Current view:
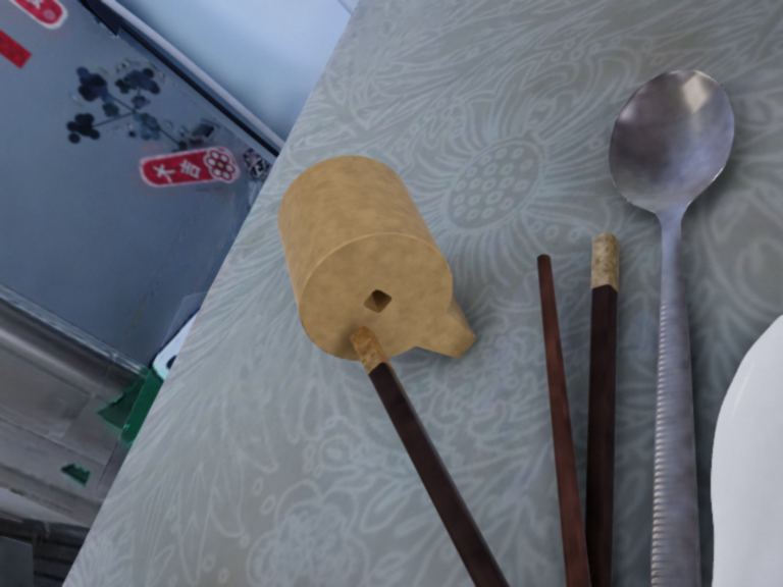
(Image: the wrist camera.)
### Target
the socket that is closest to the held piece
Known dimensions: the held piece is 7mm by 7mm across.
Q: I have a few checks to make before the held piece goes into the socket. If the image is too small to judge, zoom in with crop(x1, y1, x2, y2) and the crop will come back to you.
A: crop(290, 270, 440, 420)
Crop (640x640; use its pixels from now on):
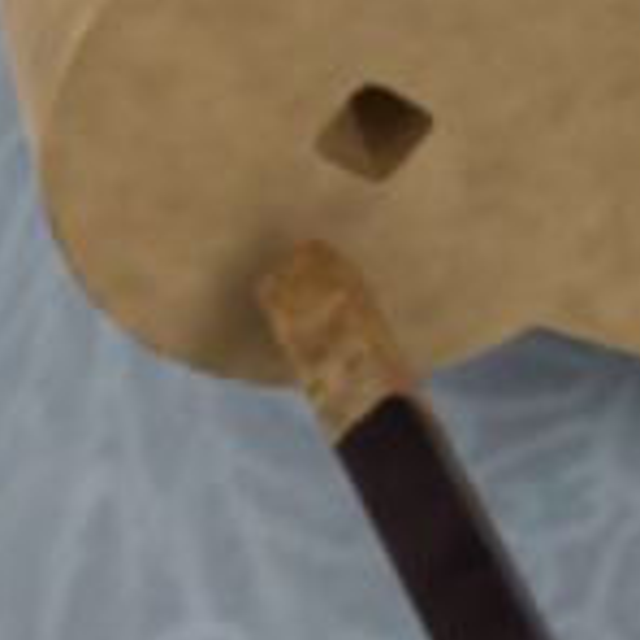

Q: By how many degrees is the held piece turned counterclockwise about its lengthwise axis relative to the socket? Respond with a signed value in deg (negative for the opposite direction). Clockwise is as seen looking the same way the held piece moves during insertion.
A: -12

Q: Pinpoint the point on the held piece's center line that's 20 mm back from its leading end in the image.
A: (382, 426)

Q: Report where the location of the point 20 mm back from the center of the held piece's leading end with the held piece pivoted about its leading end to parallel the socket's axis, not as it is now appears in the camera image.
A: (363, 448)

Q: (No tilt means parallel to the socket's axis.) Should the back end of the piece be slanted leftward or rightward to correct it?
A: It should be slanted leftward.

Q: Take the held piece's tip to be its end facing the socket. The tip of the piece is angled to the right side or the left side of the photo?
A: It is angled to the left side.

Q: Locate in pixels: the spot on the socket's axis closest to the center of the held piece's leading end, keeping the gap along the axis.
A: (393, 183)

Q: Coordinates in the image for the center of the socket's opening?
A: (374, 133)

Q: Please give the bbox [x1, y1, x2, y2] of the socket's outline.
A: [306, 77, 441, 188]

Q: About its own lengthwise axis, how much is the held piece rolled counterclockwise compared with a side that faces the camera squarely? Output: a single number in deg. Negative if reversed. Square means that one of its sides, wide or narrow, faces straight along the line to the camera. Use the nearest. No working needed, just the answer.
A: 18

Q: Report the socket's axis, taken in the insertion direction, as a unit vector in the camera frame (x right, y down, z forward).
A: [-0.24, -0.57, 0.78]

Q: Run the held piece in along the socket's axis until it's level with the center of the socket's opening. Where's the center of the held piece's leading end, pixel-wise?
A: (289, 228)

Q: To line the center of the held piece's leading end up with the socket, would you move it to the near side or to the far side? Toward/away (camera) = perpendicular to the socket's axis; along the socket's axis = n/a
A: near side

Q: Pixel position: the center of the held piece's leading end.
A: (306, 279)

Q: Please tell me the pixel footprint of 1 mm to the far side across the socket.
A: 10.1

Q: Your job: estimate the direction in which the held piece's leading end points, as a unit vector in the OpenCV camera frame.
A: [-0.31, -0.49, 0.82]

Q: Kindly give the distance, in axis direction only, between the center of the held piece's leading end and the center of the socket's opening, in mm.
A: 7

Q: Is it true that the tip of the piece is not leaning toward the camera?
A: Yes

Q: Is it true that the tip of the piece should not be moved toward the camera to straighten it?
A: No
